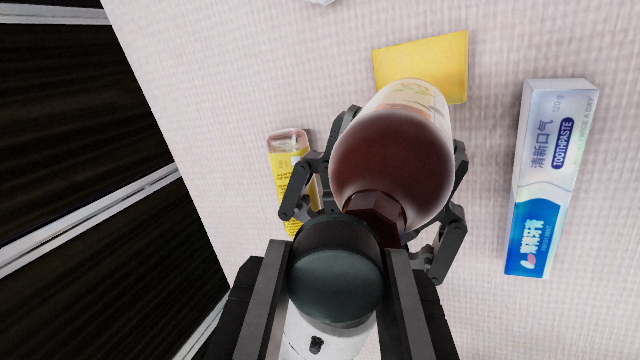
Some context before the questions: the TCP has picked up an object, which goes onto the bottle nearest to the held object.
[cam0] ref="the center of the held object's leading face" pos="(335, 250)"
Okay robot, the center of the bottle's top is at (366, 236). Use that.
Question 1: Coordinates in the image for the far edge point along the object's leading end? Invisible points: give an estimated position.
(325, 283)
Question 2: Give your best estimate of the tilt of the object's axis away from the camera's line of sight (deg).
38 degrees
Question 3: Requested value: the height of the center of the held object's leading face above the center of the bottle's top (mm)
8.0 mm
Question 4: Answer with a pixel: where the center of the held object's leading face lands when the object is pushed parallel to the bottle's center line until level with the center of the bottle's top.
(341, 236)
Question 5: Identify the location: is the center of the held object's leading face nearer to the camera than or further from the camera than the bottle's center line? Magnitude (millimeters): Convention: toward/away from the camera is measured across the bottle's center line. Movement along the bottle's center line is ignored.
further, 4.1 mm
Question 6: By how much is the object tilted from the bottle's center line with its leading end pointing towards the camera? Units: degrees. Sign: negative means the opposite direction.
-7
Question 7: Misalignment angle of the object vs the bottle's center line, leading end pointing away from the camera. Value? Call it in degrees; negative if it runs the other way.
7
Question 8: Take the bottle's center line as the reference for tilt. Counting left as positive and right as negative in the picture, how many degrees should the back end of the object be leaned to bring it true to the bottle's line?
14°
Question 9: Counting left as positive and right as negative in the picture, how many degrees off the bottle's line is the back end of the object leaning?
-14°
